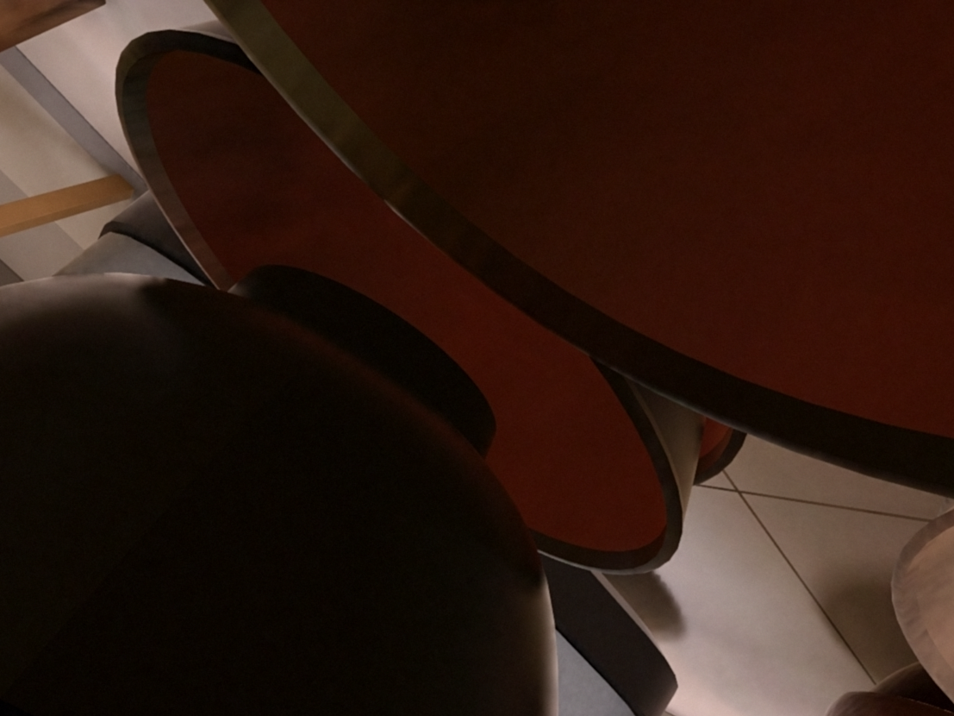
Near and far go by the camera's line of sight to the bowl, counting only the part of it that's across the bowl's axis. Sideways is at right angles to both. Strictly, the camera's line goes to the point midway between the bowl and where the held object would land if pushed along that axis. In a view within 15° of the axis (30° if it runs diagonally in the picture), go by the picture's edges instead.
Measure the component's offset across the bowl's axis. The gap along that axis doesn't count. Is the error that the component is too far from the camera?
No
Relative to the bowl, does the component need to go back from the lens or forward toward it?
Back from the lens, 6.1 mm.
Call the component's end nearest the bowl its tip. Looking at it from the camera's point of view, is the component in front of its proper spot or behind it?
front
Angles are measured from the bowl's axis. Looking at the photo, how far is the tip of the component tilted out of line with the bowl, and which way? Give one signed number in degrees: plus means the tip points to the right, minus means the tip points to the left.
-9°
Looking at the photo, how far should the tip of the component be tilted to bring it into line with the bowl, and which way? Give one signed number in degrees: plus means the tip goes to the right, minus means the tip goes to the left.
9°
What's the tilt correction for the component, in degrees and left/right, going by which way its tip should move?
9° right
